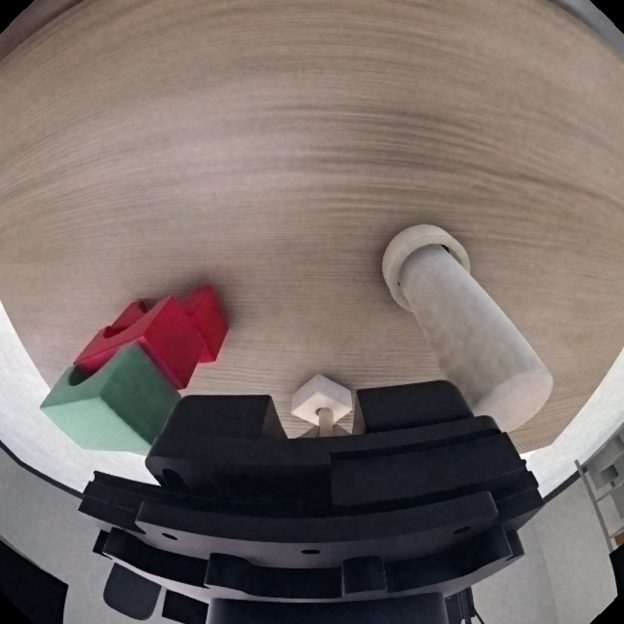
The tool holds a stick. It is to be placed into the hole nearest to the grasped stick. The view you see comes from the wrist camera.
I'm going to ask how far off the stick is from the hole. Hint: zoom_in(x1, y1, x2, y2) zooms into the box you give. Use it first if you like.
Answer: zoom_in(280, 380, 390, 490)
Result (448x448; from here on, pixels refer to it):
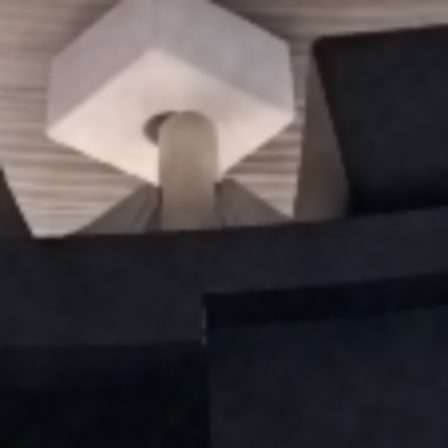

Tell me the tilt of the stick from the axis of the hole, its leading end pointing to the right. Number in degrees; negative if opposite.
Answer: 0

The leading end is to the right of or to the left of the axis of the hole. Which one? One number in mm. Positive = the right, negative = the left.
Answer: 2.3

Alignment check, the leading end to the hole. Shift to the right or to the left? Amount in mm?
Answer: left, 2.3 mm

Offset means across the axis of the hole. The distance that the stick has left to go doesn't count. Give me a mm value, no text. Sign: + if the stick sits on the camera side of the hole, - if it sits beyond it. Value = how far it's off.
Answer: 5.6

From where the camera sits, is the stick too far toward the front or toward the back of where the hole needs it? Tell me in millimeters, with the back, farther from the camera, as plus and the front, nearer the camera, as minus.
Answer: -5.6 mm

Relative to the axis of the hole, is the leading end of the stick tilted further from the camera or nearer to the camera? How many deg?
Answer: further, 28°

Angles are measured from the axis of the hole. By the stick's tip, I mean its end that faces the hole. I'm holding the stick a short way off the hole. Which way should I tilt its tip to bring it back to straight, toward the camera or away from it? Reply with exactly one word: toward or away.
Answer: toward
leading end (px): (188, 135)
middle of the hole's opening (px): (173, 131)
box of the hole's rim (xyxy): [144, 113, 203, 148]
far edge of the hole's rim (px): (173, 148)
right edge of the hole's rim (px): (203, 131)
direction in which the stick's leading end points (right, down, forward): [0.04, -0.09, 0.99]
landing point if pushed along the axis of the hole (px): (187, 110)
